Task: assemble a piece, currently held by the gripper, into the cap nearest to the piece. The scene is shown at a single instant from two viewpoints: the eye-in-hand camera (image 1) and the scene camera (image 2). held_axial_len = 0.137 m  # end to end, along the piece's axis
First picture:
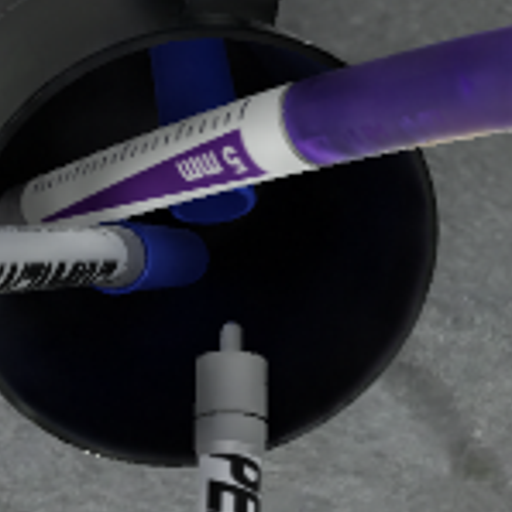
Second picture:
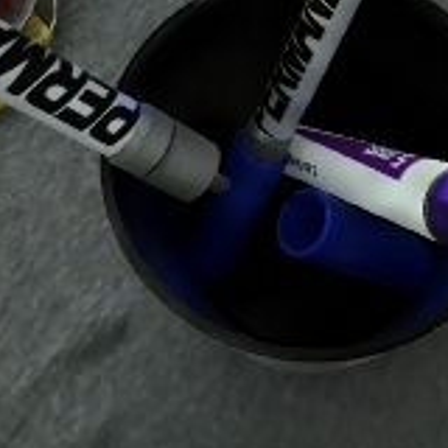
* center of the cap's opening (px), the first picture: [212, 205]
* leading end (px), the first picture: [231, 322]
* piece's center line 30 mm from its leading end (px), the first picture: [229, 477]
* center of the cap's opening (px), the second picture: [302, 221]
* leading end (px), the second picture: [226, 187]
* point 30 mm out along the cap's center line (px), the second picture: [207, 183]
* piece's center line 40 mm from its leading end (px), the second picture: [57, 92]
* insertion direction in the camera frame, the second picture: [0.68, 0.41, 0.61]
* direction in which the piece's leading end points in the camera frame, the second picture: [0.68, 0.51, 0.53]
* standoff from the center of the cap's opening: 26.1 mm
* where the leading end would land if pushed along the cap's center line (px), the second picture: [307, 220]
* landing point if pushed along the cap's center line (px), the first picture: [214, 201]
